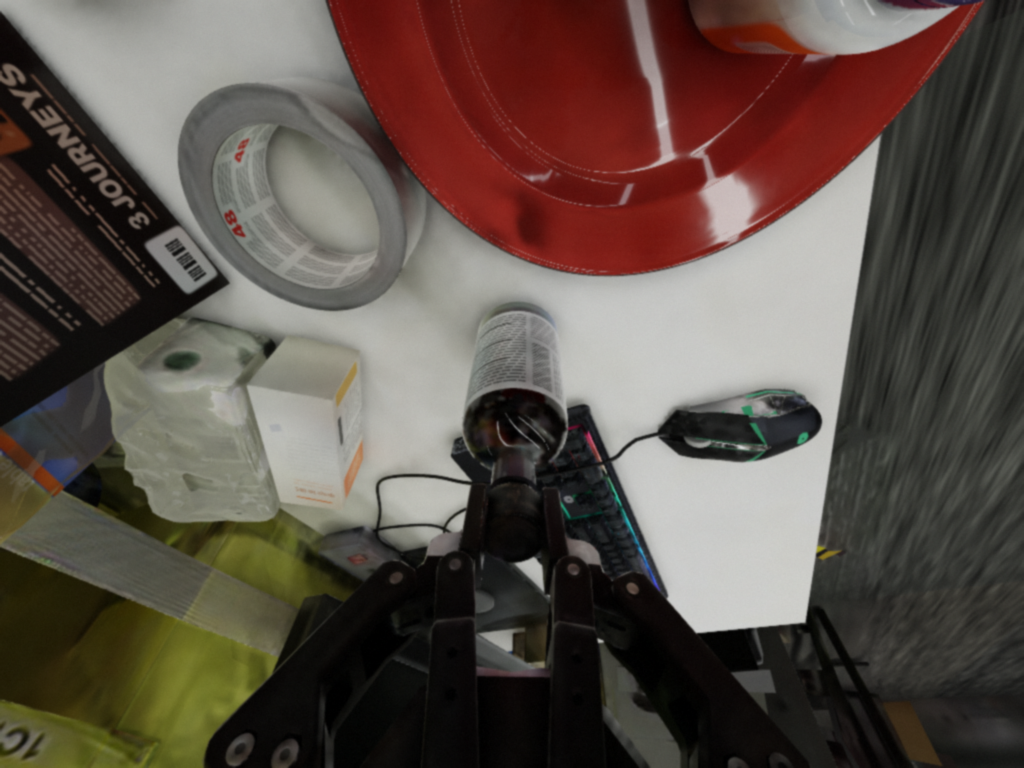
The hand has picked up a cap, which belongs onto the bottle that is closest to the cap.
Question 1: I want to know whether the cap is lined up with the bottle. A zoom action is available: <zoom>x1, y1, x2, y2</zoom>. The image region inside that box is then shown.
<zoom>440, 440, 600, 600</zoom>
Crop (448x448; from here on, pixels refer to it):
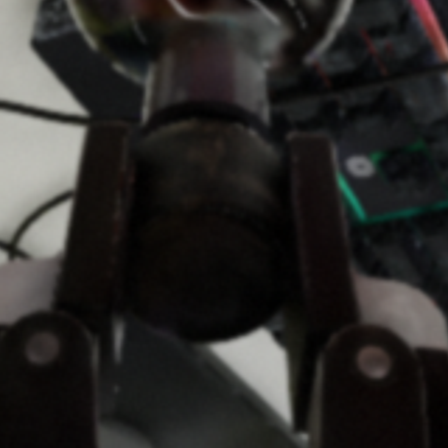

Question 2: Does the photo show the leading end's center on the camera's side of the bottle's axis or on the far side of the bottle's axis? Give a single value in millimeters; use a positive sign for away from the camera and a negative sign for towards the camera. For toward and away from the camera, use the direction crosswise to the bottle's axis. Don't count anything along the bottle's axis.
-3

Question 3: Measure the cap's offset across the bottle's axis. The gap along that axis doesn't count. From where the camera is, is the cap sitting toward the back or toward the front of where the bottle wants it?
front

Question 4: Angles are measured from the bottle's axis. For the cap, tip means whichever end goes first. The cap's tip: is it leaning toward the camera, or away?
away

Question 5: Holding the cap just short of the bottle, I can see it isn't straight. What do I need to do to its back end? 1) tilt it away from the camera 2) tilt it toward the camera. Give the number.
1

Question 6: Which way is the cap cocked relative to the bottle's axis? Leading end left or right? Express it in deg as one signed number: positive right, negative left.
-1

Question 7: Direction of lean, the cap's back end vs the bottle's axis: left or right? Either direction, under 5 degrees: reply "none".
none

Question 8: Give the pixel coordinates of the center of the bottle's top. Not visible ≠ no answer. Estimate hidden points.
(205, 137)

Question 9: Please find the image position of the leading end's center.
(203, 187)

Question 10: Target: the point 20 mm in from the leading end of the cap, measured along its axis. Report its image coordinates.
(202, 277)

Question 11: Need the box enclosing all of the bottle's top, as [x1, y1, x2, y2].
[141, 99, 270, 171]

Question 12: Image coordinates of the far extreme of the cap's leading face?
(202, 254)

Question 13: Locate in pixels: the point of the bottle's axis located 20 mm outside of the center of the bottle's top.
(202, 247)

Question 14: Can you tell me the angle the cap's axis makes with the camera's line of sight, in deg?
38 degrees

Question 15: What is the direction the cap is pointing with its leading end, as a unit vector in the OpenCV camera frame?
[0.01, -0.35, 0.94]

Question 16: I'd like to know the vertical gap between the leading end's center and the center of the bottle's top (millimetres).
12 mm

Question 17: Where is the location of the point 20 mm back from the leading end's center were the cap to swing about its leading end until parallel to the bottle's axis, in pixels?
(200, 309)

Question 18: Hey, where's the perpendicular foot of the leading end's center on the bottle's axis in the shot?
(203, 198)

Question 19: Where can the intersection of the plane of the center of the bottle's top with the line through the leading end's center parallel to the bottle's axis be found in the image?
(205, 125)
